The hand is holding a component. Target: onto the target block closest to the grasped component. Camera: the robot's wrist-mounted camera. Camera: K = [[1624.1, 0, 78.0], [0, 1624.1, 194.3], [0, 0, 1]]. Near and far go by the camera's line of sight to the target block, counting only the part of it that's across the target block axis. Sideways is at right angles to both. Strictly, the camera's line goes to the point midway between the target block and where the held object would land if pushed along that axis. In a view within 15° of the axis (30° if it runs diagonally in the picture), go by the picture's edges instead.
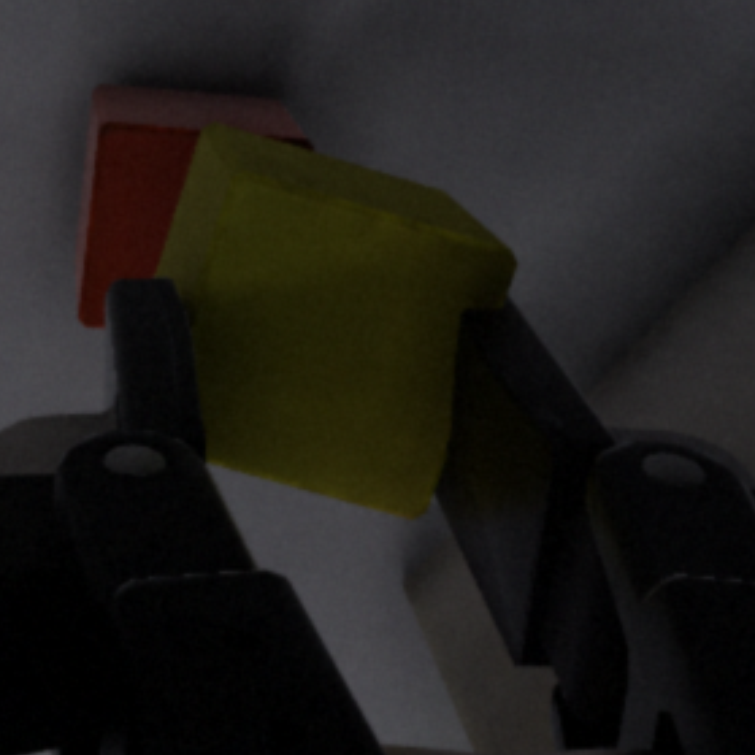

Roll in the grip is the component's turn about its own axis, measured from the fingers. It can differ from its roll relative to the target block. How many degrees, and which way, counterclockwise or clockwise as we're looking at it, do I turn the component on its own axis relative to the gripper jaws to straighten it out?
15 degrees counterclockwise
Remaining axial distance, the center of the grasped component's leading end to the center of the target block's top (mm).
31.2 mm
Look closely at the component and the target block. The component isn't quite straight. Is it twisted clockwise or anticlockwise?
clockwise
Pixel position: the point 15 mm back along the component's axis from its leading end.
[309, 314]
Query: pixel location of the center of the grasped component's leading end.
[288, 275]
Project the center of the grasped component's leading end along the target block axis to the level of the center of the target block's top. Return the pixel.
[254, 206]
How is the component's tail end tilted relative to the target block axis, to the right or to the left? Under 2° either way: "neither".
neither
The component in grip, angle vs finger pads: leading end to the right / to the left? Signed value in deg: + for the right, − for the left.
0
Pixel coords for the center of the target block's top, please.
[195, 235]
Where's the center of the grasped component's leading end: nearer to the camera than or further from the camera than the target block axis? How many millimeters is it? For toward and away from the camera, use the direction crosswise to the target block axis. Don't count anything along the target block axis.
0.8 mm nearer
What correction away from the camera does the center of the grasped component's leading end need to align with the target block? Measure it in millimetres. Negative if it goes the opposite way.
0.8
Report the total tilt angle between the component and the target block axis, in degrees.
2
